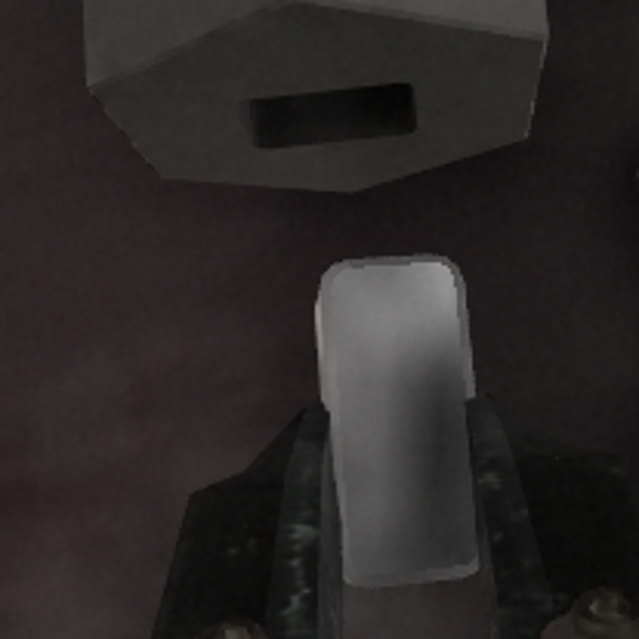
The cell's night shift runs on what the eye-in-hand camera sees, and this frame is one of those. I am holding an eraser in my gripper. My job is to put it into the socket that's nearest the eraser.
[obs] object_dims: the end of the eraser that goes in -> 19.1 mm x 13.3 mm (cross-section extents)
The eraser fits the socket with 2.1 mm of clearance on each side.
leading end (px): (385, 267)
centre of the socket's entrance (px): (329, 118)
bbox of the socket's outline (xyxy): [231, 81, 417, 150]
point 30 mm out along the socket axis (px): (347, 335)
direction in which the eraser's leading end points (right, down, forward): [-0.08, -0.98, 0.18]
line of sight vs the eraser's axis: 75°
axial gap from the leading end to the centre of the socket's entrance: 20.3 mm
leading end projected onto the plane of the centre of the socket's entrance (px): (372, 125)

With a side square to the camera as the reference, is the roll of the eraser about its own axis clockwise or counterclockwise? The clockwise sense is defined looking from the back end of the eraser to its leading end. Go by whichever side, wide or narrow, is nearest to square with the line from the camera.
clockwise

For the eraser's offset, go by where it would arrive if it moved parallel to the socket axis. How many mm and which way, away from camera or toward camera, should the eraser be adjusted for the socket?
3.9 mm toward the camera.

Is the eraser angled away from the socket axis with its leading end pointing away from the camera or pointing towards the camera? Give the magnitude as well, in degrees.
away, 1°

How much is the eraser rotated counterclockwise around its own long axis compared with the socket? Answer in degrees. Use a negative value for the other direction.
-10

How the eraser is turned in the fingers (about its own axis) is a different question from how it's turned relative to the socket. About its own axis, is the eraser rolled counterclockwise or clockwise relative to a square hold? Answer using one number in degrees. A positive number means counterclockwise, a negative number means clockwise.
-8
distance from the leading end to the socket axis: 7.0 mm
